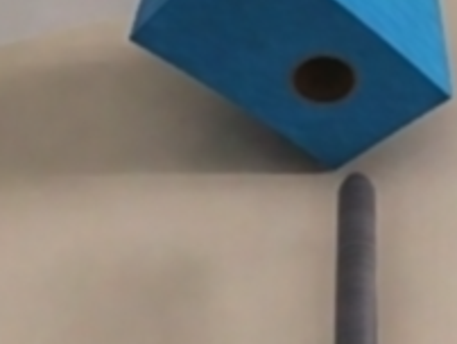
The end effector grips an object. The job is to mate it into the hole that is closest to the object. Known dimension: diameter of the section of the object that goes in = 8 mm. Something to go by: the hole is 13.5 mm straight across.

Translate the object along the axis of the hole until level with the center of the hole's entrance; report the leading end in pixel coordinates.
(355, 102)
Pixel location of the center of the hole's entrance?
(323, 80)
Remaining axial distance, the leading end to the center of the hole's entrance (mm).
27 mm
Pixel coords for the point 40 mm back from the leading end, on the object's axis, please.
(356, 328)
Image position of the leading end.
(357, 180)
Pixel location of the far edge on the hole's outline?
(324, 102)
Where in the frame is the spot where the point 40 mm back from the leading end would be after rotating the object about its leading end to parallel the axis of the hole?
(358, 329)
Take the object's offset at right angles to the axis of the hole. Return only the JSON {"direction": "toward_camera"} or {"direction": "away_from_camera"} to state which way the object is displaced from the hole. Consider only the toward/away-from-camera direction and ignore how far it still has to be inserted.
{"direction": "away_from_camera"}
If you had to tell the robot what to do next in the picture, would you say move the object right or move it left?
I'd say move it left.
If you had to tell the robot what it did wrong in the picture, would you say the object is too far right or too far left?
I'd say it's too far right.
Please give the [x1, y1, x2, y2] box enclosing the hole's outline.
[293, 57, 354, 102]
